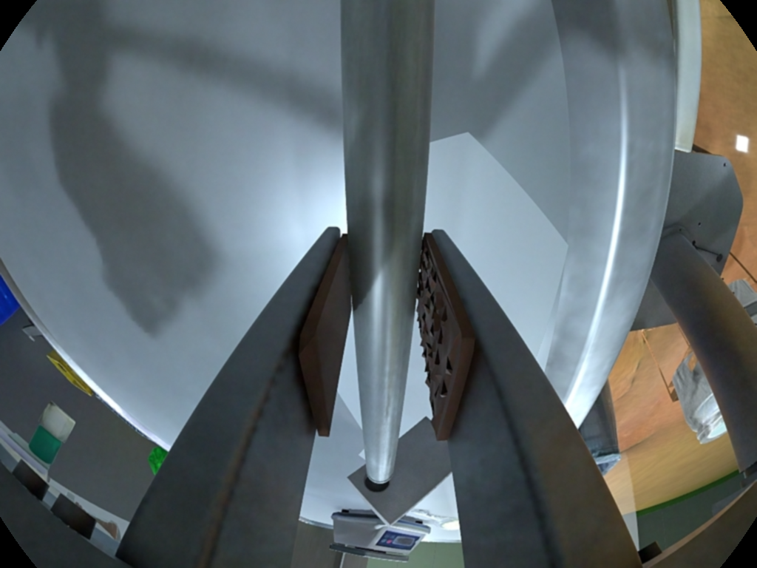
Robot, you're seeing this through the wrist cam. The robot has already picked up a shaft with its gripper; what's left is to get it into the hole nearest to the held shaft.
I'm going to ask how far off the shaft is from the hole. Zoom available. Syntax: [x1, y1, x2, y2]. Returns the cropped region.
[320, 420, 420, 520]
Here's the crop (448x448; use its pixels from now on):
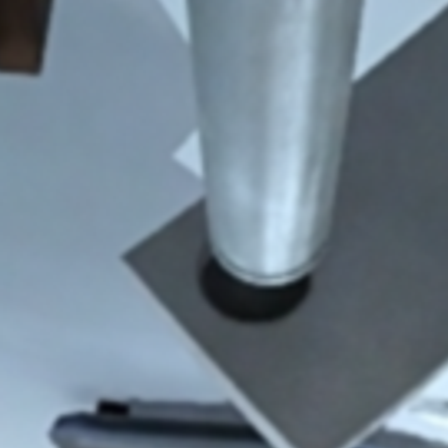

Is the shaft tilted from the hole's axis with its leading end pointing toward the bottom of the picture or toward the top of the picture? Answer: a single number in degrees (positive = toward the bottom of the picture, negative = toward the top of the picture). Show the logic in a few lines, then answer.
Leading end at (268, 232)
50 mm back along its center line: (271, 126)
If it were straight, that would be at (272, 135)
The difference has a component of 9.0 px toward the top of the picture
At about 6.82 px/mm, that's 9.0 / 6.82 = 1.3 mm
Its tail end leans asin(1.3 / 50) = 1° that way, so its leading end points toward the bottom of the picture
So: 1

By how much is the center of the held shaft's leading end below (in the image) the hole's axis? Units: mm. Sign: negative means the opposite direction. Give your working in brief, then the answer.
Leading end at (268, 232), hole at (254, 269)
Gap along the axis ≈ 34.5 mm
Pushed straight in, it lands at (266, 279)
Its miss has a component of 9.4 px toward the bottom of the picture
Scale that way ≈ 4.93 px/mm
Offset = 9.4 / 4.93 = 1.9 mm
So: 1.9

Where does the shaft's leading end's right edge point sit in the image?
(328, 231)

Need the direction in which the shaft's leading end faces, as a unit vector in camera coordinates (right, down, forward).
[0.00, 0.79, 0.61]

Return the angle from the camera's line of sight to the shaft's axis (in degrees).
17
